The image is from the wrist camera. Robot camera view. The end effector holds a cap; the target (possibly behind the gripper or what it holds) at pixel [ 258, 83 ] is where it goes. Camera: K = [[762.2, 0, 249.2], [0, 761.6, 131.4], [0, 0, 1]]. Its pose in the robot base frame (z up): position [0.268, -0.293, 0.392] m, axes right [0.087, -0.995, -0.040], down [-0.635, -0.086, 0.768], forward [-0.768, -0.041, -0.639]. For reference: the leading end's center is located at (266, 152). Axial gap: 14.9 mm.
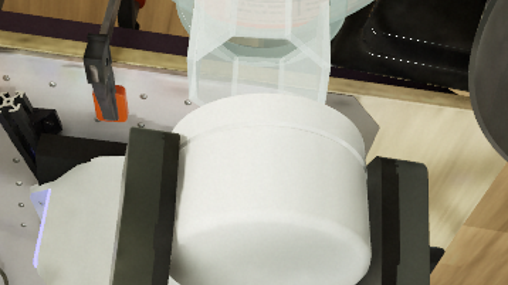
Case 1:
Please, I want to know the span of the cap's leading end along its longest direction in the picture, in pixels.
196 px

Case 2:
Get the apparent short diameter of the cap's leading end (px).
110 px

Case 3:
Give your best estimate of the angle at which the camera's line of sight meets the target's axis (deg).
46.6 deg

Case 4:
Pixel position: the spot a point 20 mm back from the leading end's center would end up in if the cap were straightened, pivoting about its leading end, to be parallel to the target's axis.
(262, 262)

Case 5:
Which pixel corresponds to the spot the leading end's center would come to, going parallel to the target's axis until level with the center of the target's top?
(268, 83)

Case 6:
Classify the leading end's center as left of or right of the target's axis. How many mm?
right, 1.8 mm

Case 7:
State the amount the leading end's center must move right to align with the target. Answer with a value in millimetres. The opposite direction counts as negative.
-1.8

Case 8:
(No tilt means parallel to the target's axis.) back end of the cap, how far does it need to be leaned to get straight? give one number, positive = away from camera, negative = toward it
-4.1°

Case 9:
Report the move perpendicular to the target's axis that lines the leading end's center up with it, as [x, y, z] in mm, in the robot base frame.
[0.0, 1.8, 0.0]

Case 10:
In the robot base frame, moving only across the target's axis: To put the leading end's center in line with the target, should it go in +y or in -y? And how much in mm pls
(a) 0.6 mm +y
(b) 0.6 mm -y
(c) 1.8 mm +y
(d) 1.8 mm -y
c

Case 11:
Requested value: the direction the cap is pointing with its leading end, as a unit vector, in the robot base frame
[0.07, 0.02, -1.00]

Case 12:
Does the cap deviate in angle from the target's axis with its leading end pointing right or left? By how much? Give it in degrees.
left, 0.6 deg
